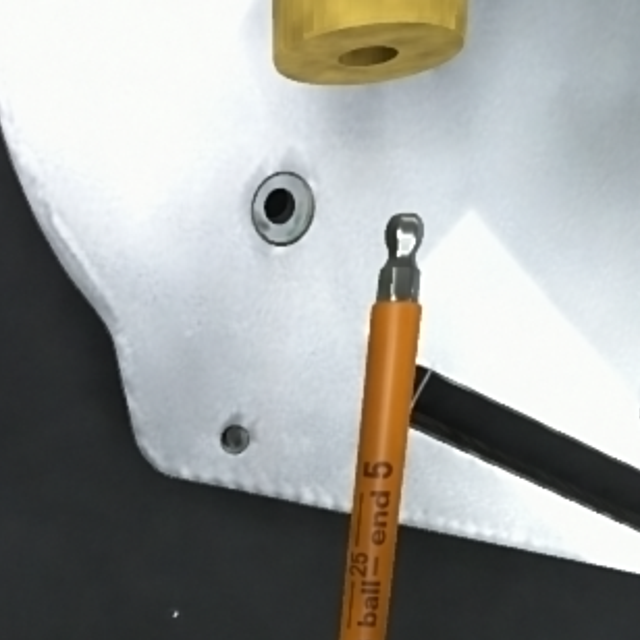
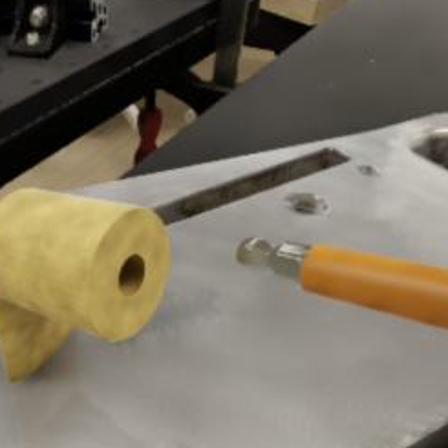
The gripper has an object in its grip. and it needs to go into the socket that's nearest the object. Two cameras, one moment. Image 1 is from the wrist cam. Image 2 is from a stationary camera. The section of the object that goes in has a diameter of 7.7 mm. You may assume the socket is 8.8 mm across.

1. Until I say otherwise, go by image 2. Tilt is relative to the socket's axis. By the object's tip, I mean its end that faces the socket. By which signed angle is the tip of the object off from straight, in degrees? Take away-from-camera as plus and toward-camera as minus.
+5°
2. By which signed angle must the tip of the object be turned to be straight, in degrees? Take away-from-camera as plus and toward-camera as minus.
-5°
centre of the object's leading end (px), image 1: [406, 215]
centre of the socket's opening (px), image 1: [367, 56]
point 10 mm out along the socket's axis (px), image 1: [366, 137]
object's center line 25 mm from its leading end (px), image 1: [387, 397]
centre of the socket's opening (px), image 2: [132, 275]
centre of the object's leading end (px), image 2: [242, 251]
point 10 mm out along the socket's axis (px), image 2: [175, 287]
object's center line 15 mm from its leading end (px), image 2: [333, 272]
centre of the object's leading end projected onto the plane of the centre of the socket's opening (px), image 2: [139, 230]
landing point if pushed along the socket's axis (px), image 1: [413, 35]
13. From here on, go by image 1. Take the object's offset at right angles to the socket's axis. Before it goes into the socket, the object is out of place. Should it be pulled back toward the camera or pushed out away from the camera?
Pushed out
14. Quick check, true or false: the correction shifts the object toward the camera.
False
